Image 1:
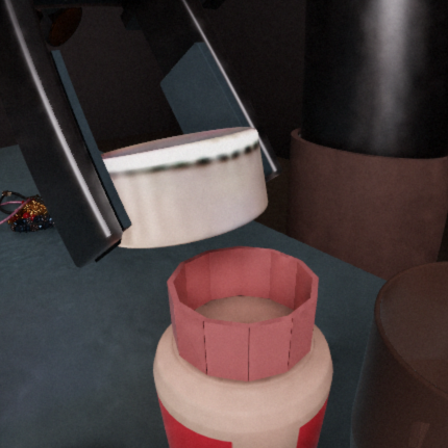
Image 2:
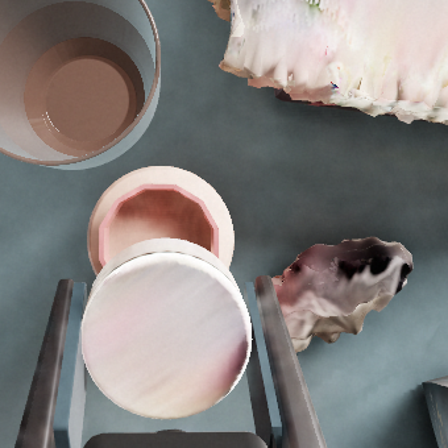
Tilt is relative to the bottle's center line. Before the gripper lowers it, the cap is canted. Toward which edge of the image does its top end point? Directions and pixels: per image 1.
Left

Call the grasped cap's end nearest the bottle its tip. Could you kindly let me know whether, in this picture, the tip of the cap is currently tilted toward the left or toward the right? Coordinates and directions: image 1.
The tip is tilted toward the right.

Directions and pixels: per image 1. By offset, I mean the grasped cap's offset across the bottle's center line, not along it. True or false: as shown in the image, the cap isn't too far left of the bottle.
False

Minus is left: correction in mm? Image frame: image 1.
13.4 mm

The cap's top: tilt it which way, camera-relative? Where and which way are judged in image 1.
Toward the camera.

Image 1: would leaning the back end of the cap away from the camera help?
no

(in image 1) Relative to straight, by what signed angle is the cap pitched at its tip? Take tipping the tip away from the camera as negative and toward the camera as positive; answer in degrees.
+7°

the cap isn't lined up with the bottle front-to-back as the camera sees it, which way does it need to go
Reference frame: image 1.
forward, toward the camera

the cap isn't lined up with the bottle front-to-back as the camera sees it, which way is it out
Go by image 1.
back, away from the camera

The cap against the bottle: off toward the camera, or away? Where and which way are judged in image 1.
away
